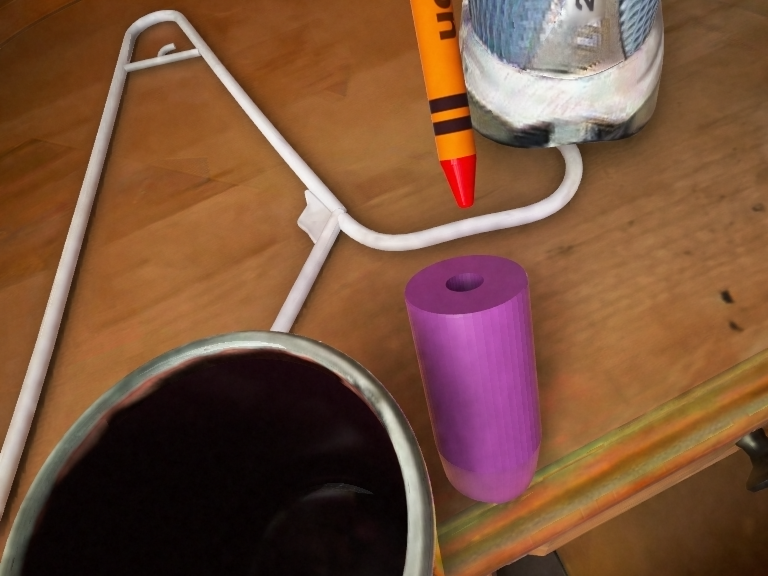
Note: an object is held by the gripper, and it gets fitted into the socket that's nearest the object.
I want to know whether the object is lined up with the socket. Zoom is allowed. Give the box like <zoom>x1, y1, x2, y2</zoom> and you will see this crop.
<zoom>370, 10, 660, 300</zoom>
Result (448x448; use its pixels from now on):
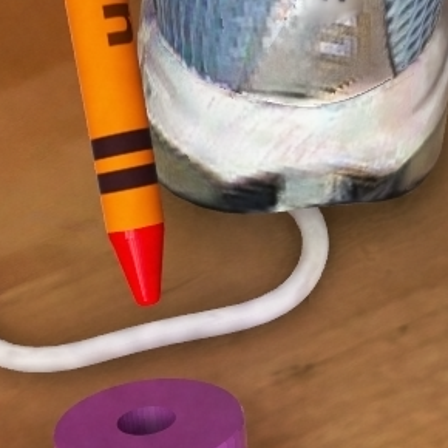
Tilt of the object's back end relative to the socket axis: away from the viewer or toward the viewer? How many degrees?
away, 11°
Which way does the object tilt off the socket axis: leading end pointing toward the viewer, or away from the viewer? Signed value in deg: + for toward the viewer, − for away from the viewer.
11
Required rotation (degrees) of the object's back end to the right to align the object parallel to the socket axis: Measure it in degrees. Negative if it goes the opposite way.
2
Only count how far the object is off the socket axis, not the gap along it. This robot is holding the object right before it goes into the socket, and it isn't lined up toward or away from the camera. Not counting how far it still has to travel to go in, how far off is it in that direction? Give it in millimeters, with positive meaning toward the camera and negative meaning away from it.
-1 mm
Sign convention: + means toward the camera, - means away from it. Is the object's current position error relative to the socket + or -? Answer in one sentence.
The error is -.
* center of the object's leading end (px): (149, 304)
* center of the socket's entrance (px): (146, 420)
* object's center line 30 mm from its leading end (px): (111, 85)
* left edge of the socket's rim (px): (116, 424)
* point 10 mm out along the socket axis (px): (137, 361)
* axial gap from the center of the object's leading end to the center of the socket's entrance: 18 mm
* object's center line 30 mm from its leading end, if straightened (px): (118, 85)
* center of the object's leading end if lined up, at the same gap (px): (129, 311)
